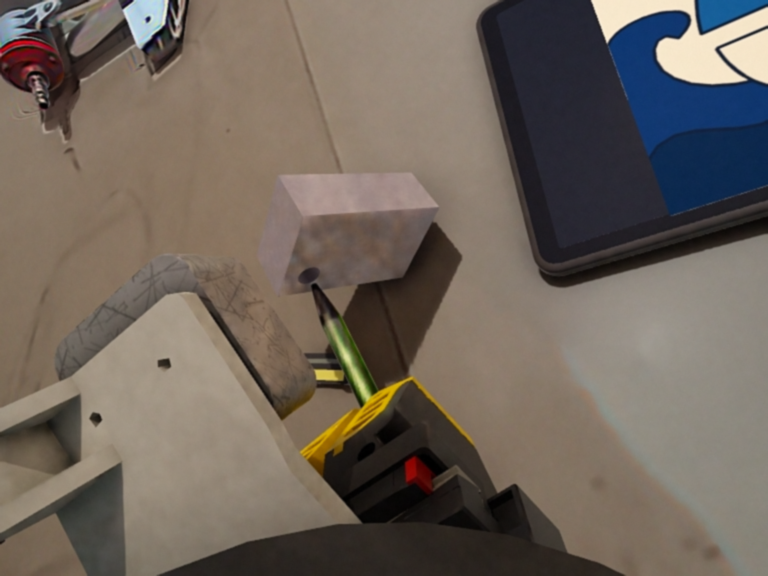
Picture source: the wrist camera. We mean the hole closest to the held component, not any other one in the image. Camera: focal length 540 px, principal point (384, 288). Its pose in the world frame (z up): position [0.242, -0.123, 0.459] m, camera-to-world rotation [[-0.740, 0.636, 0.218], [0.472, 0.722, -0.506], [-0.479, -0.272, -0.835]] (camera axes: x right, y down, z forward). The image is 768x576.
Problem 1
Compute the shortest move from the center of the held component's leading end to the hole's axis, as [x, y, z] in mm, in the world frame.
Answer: [-0.3, 0.0, 0.1]
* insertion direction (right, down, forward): [-0.47, -0.72, 0.51]
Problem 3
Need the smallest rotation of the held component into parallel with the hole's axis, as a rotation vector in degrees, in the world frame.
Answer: [2, 0, 4]
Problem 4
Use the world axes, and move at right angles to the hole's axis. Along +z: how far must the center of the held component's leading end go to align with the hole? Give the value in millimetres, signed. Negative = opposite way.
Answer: 0.1
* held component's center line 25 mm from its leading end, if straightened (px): (336, 325)
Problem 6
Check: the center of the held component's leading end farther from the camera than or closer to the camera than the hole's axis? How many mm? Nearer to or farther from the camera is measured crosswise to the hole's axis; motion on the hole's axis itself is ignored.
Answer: 0.2 mm farther
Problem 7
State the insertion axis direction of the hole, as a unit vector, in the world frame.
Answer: [0.00, -1.00, 0.00]
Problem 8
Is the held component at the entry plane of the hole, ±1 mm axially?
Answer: no
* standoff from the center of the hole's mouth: 4.7 mm
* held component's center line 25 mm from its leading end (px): (334, 327)
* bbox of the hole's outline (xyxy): [298, 267, 320, 283]
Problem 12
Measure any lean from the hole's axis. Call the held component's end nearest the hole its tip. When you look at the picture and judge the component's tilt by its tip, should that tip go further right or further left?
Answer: The tip should go further left.
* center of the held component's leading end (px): (313, 283)
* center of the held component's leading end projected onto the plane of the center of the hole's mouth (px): (308, 276)
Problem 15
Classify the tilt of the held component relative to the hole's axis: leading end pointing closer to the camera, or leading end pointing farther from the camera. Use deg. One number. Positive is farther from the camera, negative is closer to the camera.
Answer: -3
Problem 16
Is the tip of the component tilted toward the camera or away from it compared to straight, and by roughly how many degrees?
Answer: Toward the camera, 3°
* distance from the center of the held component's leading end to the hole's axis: 0.3 mm
